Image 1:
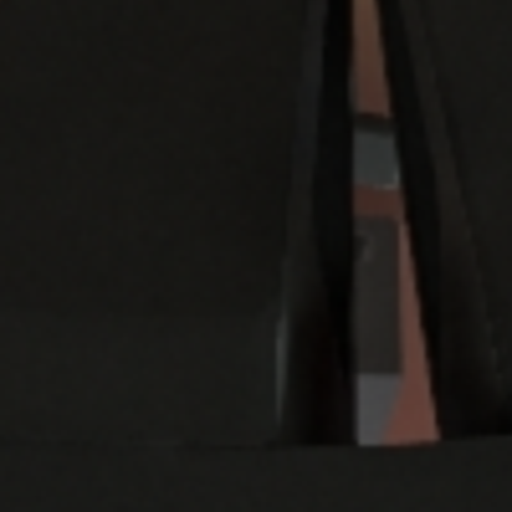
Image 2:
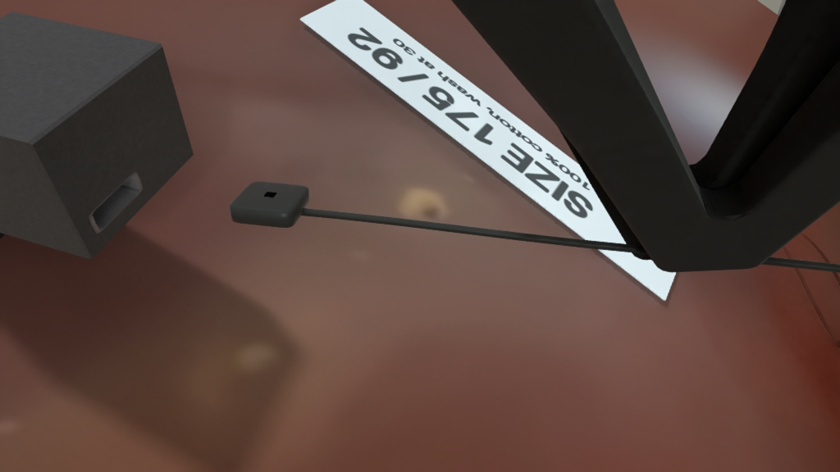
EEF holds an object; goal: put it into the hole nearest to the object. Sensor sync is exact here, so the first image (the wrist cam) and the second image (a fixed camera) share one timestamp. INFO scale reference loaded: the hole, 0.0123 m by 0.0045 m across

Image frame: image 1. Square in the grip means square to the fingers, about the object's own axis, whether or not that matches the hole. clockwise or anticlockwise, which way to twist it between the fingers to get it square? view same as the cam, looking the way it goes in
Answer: anticlockwise
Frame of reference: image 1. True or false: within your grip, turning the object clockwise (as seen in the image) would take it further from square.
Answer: True
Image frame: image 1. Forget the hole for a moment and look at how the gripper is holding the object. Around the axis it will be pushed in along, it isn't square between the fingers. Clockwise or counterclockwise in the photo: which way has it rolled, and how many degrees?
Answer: clockwise, 18 degrees
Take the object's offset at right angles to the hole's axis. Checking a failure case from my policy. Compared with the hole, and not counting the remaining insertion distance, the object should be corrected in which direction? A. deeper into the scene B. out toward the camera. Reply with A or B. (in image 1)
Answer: A
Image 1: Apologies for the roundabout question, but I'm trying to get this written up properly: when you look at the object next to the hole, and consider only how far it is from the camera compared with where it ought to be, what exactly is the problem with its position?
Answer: It's too close to the camera
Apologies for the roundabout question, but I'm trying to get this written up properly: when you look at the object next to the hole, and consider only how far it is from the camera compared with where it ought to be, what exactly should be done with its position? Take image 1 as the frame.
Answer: Move it farther from the camera
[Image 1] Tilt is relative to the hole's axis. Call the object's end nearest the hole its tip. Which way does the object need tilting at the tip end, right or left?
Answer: Left
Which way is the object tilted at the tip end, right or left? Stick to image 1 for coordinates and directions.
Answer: Right
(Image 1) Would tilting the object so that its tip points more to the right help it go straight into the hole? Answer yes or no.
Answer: no
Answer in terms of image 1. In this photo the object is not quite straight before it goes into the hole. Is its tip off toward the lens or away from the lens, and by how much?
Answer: Away from the lens, 4°
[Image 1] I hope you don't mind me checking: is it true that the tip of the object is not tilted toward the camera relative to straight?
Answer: Yes
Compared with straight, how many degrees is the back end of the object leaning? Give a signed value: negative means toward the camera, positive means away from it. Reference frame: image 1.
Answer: -4°
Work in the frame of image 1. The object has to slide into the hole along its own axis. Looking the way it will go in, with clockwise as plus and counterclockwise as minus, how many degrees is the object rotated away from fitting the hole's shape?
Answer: +15°
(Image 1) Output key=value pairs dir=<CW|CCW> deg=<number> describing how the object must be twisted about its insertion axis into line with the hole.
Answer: dir=CCW deg=15
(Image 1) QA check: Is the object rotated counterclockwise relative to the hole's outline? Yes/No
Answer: No
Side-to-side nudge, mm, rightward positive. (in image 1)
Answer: -1.8 mm
